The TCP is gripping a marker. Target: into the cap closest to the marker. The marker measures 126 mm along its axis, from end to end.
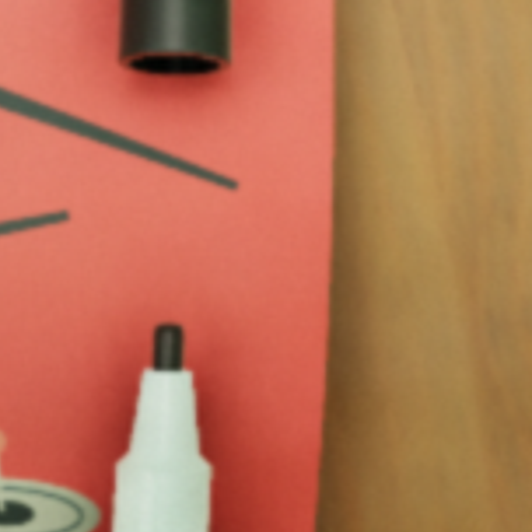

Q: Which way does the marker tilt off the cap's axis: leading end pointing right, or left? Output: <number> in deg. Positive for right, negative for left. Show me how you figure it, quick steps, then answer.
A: Leading end at [169, 323]
20 mm back along its center line: [162, 481]
If it were straight, that would be at [159, 480]
The difference has a component of 3.0 px right
At about 7.89 px/mm, that's 3.0 / 7.89 = 0.4 mm
Its rear end leans asin(0.4 / 20) = 1° that way, so its leading end points left
Answer: -1
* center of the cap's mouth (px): [174, 65]
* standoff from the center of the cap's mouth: 33.4 mm
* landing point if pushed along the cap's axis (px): [177, 61]
